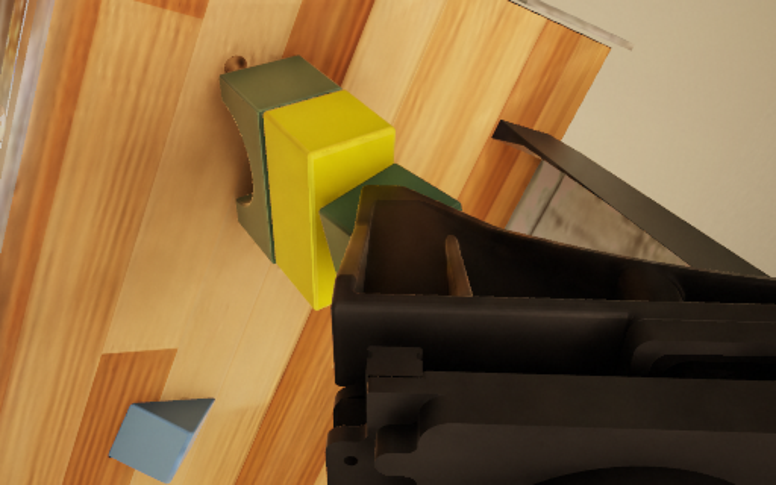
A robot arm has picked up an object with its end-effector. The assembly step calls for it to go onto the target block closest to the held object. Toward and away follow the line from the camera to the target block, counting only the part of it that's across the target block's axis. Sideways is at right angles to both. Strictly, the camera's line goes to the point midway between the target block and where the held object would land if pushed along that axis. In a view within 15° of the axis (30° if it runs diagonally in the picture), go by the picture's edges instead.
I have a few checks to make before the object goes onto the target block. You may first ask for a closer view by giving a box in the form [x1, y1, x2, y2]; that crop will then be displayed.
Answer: [110, 10, 530, 430]
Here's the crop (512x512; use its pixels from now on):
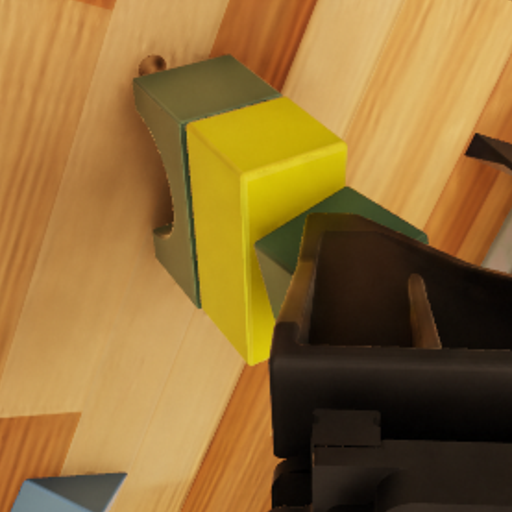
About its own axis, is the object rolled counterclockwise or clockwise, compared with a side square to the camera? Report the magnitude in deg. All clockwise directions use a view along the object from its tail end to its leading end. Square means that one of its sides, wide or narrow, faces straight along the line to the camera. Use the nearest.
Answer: Clockwise, 30°
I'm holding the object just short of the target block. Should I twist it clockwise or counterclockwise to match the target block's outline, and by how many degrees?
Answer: Clockwise, 10 degrees.
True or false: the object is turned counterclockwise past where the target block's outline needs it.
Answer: True
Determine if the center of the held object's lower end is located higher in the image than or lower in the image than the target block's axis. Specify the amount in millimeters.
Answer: Higher, 3 mm
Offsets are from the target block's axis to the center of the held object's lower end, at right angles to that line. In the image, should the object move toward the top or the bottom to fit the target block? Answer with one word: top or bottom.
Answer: bottom
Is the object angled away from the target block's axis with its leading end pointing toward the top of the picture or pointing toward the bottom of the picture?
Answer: Down
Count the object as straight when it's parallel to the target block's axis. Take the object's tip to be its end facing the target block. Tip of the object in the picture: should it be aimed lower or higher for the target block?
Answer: higher
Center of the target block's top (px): (296, 262)
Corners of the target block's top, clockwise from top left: (241, 177), (350, 142), (340, 330), (249, 369)
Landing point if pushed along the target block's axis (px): (305, 252)
